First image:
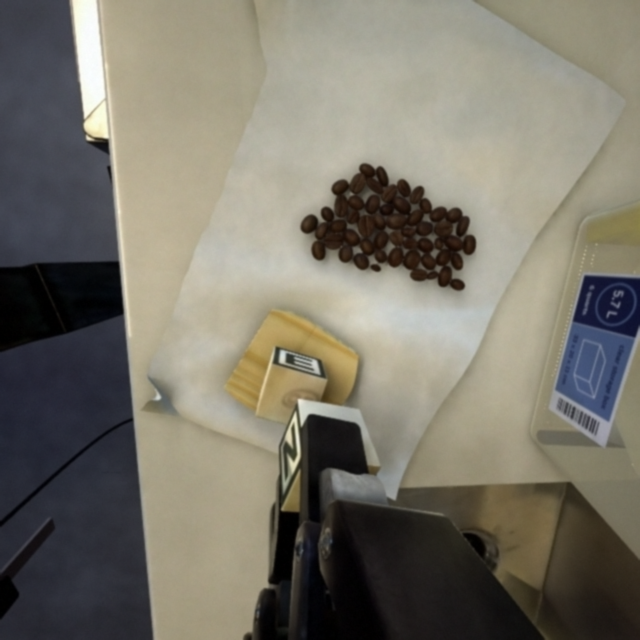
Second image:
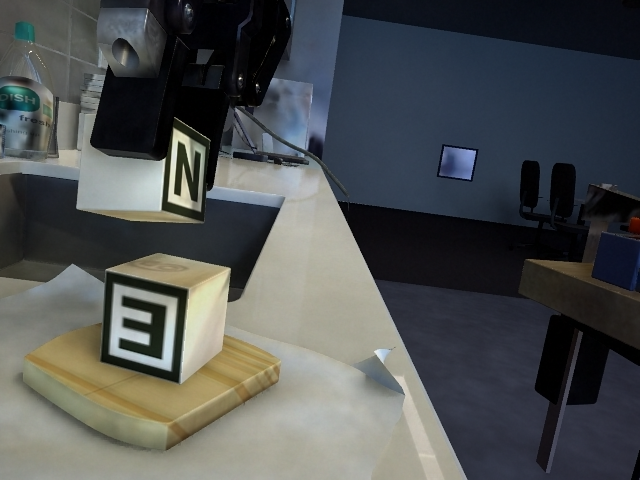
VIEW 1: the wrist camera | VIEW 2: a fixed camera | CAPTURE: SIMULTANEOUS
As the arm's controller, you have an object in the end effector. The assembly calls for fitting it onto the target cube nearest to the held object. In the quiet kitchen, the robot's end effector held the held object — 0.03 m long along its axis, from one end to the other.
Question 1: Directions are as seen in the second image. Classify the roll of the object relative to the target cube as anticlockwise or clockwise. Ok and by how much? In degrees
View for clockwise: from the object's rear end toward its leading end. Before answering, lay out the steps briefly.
Across its leading end, its midline runs from (105, 215) to (184, 218)
Matched to the target cube, that would run from (105, 215) to (184, 218)
So it's rolled about 0°
Answer: 0°
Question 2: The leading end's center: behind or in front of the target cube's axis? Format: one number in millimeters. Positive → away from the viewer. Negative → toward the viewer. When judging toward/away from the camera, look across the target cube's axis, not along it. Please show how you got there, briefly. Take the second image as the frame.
The second image: leading end at (144, 216), target cube at (172, 268)
The first image: leading end at (318, 427), target cube at (291, 398)
Let g be the gap along the axis, d the offset away from the second image's camera, and s the offset to the right in the second image
s ≈ -10.0 mm
In the second image it looks 16.4 mm out along the axis: 0.96 g + 0.27 d + 0.01 s = 16.4
In the first image it looks 13.3 mm out along the axis: 0.44 g + 0.87 d + 0.22 s = 13.3
Solving: g = 14.2 mm, d = 10.6 mm
Answer: 10.6
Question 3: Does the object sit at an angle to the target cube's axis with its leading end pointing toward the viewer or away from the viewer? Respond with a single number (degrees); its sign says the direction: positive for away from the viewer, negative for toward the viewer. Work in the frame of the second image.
-16
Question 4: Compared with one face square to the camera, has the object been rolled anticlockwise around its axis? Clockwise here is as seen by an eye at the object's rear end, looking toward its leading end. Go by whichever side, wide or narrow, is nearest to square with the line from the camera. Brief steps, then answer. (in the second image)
Across its leading end, its midline runs from (105, 215) to (184, 218)
Square to the camera, that would run from (95, 212) to (189, 221)
So it's rolled about 33° clockwise
Answer: no
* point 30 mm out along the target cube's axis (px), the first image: (291, 432)
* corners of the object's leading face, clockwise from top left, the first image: (297, 397), (359, 408), (336, 453), (278, 446)
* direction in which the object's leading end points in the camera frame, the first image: [-0.15, -0.45, 0.88]
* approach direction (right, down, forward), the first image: [-0.09, -0.20, 0.98]
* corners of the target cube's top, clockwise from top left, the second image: (102, 268), (157, 252), (232, 267), (190, 287)
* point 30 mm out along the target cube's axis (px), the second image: (180, 176)
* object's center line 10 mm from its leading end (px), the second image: (146, 187)
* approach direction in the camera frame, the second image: [-0.14, 0.97, 0.18]
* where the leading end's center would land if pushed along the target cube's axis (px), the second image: (141, 257)
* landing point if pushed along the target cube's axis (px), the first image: (316, 412)
